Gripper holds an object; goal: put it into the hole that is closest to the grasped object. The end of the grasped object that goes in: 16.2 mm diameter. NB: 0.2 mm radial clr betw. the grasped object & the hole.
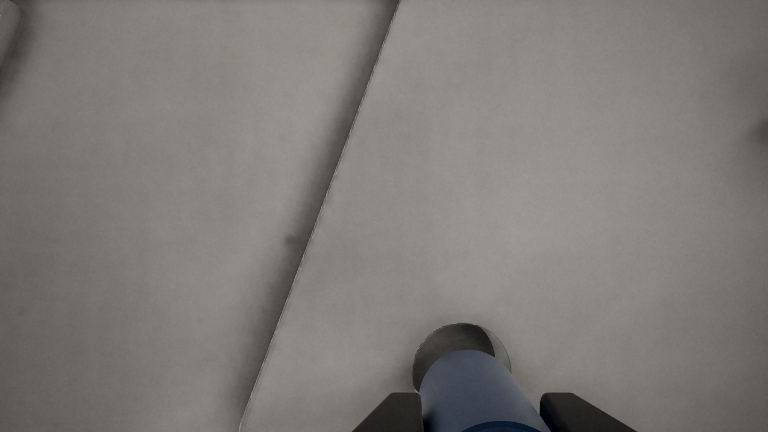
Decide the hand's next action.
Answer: Tilt the object's back end 5° right, pivoting on its leading end. Shift the object 3.4 mm toward the top of the picture. Then push it straight in.
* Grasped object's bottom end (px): (468, 398)
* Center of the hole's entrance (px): (461, 372)
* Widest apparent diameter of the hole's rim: 100 px
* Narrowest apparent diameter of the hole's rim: 98 px
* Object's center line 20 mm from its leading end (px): (478, 427)
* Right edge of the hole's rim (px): (511, 372)
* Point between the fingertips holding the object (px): (470, 430)
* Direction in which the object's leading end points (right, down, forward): [0.04, 0.03, 1.00]

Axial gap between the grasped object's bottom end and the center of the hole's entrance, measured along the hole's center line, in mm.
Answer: Hard to tell when looking along the axis: about 0 to 8 mm. A side view would help.
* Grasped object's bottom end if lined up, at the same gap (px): (466, 377)
